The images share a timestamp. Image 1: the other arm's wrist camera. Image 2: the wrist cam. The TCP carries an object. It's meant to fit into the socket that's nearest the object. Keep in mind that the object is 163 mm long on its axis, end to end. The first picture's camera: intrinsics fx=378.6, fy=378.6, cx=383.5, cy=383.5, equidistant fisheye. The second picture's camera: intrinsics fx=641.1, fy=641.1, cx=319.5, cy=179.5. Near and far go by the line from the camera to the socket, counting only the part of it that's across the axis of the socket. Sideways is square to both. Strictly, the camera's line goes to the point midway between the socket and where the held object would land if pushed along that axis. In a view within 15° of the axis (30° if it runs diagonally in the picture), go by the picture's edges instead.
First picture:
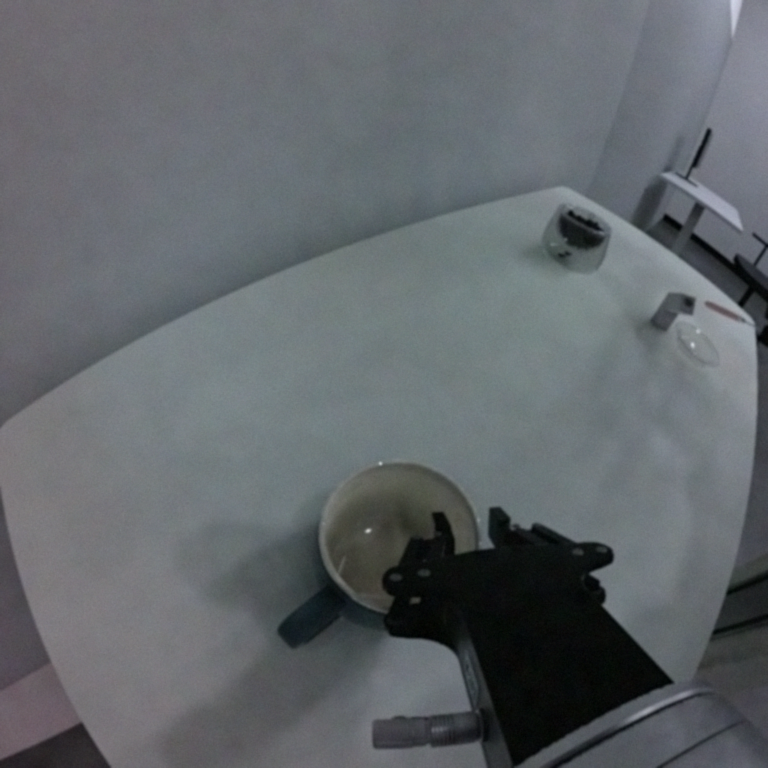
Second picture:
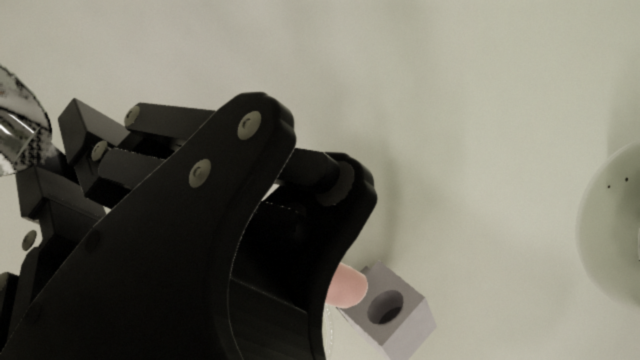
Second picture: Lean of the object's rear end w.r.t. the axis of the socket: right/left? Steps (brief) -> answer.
Leading end at (359,294)
50 mm back along its center line: (270,256)
If it were straight, that would be at (322,237)
The difference has a component of 55.3 px left
At about 3.43 px/mm, that's 55.3 / 3.43 = 16.1 mm
Its rear end leans asin(16.1 / 50) = 19° that way, so its leading end points right
Answer: left

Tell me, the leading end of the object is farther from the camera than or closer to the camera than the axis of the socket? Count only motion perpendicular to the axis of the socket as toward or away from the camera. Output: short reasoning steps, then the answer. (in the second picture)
The second picture: leading end at (359,294), socket at (385,307)
The first picture: leading end at (705,303), socket at (688,302)
Let g be the gap along the axis, d the offset away from the second picture's camera, and s the offset to the right in the second picture
s ≈ -5.8 mm
In the second picture it looks 8.4 mm out along the axis: 0.35 g + 0.94 d + 0.03 s = 8.4
In the first picture it looks 25.4 mm out along the axis: 0.55 g - 0.4 d - 0.73 s = 25.4
Solving: g = 35.5 mm, d = -4.1 mm
Answer: closer

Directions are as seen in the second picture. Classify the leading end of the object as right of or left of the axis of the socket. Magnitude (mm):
5.8 mm left
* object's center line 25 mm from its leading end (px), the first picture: (718,309)
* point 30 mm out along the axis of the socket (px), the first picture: (699,303)
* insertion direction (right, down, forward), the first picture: [0.21, -0.23, 0.95]
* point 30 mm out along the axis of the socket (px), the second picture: (370,281)
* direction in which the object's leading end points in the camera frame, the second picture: [0.57, 0.36, 0.74]
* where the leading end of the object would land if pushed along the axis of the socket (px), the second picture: (378,323)
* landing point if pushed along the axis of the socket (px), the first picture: (692,302)

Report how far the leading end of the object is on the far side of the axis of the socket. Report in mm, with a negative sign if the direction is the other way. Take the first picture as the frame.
7.0
